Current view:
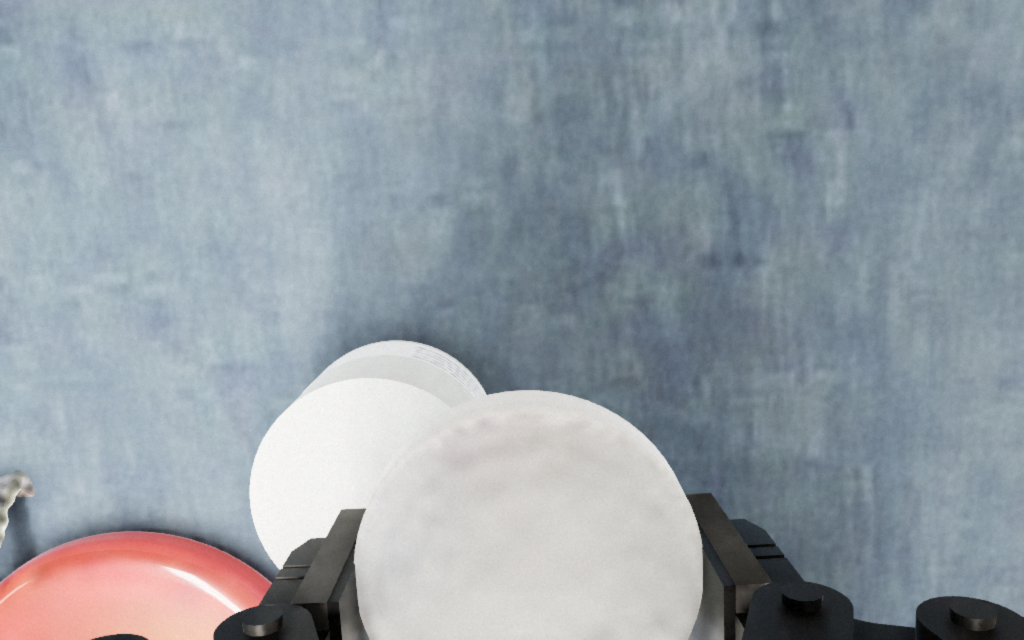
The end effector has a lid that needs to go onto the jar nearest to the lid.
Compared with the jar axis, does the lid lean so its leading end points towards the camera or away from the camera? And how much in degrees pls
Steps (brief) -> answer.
Leading end at (527, 548)
10 mm back along its center line: (528, 577)
If it were straight, that would be at (529, 576)
The difference has a component of 1.7 px away from the camera
At about 6.43 px/mm, that's 1.7 / 6.43 = 0.3 mm
Its back end leans asin(0.3 / 10) = 2° that way, so its leading end points towards the camera
Answer: 2 deg towards
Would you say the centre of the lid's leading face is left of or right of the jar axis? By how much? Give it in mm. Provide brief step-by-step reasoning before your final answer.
Leading end at (527, 548), jar at (371, 497)
Gap along the axis ≈ 33.2 mm
Pushed straight on, it lands at (524, 478)
Its miss has a component of 145.6 px right
Scale that way ≈ 5.09 px/mm
Offset = 145.6 / 5.09 = 28.6 mm
Answer: 28.6 mm right
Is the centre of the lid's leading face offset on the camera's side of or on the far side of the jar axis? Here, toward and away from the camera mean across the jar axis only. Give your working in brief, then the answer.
Leading end at (527, 548), jar at (371, 497)
Gap along the axis ≈ 33.2 mm
Pushed straight on, it lands at (524, 478)
Its miss has a component of 48.6 px towards the camera
Scale that way ≈ 4.87 px/mm
Offset = 48.6 / 4.87 = 10.0 mm
Answer: camera's side
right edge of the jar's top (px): (492, 521)
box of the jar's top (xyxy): [248, 377, 494, 612]
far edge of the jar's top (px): (350, 610)
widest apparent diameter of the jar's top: 246 px
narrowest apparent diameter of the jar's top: 231 px
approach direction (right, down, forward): [0.00, -0.15, 0.99]
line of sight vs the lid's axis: 25 deg
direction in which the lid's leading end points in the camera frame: [0.00, -0.18, 0.98]
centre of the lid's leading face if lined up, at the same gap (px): (338, 571)
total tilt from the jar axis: 1 deg
